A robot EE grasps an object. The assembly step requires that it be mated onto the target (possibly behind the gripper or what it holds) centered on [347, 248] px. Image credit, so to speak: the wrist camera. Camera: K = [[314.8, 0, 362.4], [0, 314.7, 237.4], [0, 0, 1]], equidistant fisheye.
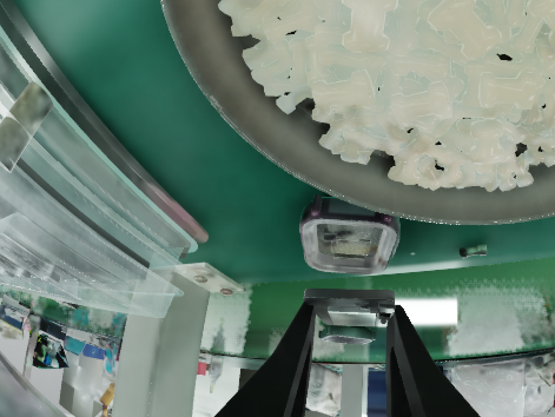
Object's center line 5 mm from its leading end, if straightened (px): (353, 319)

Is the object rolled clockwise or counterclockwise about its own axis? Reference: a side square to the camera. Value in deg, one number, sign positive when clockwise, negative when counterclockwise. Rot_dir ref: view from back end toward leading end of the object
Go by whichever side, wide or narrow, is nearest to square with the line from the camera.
-7

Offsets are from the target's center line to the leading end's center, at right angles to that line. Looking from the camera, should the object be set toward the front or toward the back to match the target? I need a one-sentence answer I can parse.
It should be set toward the front.
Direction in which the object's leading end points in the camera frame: [0.05, -0.88, 0.48]

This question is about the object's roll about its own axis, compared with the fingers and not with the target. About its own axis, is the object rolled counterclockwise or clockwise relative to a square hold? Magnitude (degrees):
10° counterclockwise
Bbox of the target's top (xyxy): [308, 220, 390, 269]
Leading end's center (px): (354, 306)
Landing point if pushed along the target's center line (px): (357, 251)

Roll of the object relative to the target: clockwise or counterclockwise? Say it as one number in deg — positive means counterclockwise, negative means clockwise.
10
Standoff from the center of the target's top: 22 mm
